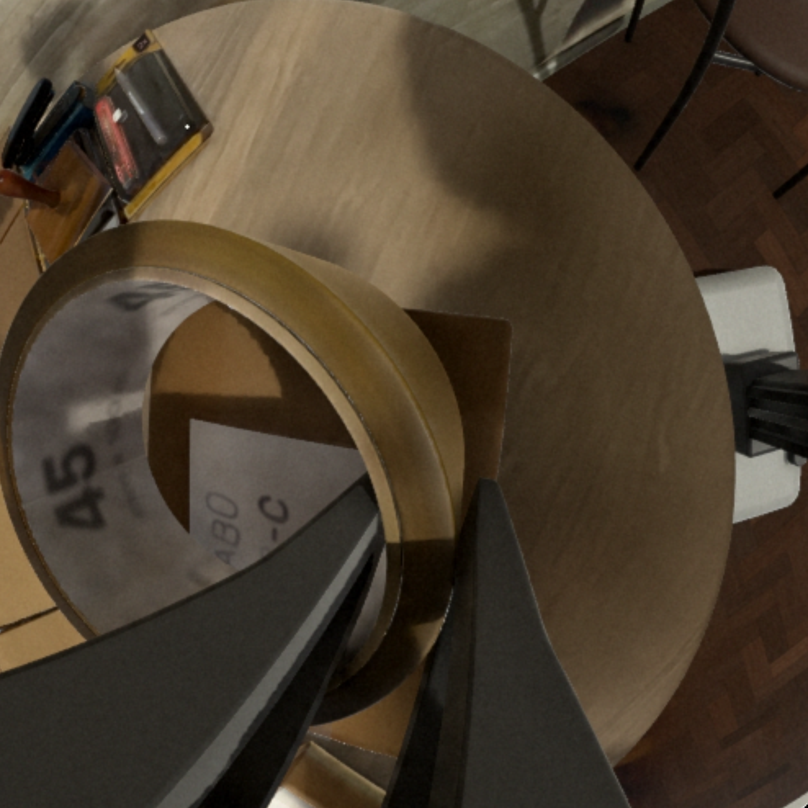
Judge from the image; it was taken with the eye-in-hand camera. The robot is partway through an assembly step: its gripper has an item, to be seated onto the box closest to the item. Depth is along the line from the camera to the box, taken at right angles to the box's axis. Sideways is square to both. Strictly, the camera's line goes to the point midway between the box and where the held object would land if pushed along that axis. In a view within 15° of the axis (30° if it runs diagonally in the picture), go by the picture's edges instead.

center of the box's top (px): (280, 559)
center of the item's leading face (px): (264, 449)
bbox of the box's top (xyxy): [156, 297, 509, 768]
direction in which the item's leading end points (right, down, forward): [0.27, -0.06, 0.96]
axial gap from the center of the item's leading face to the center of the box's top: 15.5 mm
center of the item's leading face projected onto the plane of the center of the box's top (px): (293, 439)

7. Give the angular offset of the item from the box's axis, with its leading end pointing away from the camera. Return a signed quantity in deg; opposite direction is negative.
+0.9

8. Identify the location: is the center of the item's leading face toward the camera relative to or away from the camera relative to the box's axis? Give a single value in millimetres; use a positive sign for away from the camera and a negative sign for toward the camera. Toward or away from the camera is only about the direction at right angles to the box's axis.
-25.4

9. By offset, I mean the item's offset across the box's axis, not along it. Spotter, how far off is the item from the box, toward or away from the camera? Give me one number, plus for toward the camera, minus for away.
+25.4 mm

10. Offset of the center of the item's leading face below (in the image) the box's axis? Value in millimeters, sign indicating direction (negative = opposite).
-27.3

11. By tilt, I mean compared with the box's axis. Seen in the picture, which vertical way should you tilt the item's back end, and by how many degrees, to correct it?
Up, 7.7°

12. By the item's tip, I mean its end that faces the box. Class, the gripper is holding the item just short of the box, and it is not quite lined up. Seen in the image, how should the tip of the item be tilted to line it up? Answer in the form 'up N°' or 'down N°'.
down 7.7°
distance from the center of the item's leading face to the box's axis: 37.3 mm
